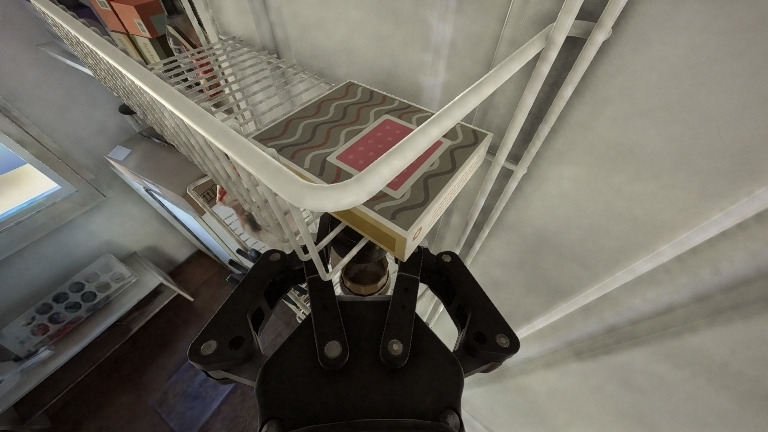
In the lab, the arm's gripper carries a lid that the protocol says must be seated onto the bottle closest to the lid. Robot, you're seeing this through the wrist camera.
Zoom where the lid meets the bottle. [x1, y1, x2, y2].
[280, 200, 420, 340]
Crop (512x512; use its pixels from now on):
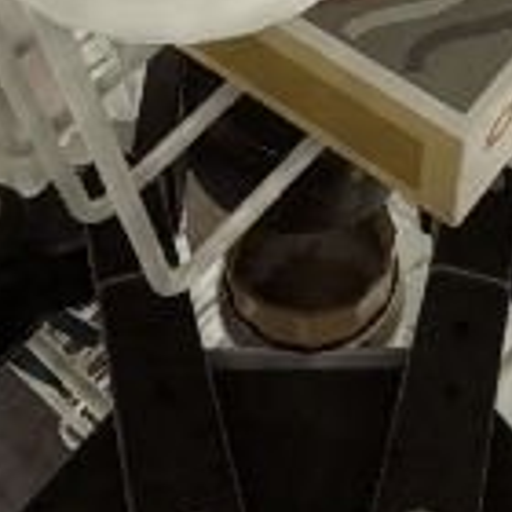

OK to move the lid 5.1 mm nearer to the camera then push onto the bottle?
Not yet. Tilt the lid's back end 4° to the left, pivoting on its leading end. Then make that move, and guide it straight on.

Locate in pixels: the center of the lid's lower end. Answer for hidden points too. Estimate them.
(298, 132)

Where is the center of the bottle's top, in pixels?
(308, 235)

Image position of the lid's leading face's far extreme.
(291, 43)

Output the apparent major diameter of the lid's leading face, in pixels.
226

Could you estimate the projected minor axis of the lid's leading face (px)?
191

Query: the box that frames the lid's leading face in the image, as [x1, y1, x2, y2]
[184, 44, 410, 235]

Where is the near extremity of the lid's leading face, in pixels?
(306, 236)

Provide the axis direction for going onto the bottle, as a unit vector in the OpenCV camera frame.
[-0.02, 0.62, 0.79]

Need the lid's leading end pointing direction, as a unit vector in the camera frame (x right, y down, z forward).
[-0.10, 0.61, 0.78]

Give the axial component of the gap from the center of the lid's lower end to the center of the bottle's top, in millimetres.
32.9

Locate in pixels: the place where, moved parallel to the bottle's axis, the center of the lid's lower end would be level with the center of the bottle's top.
(305, 215)
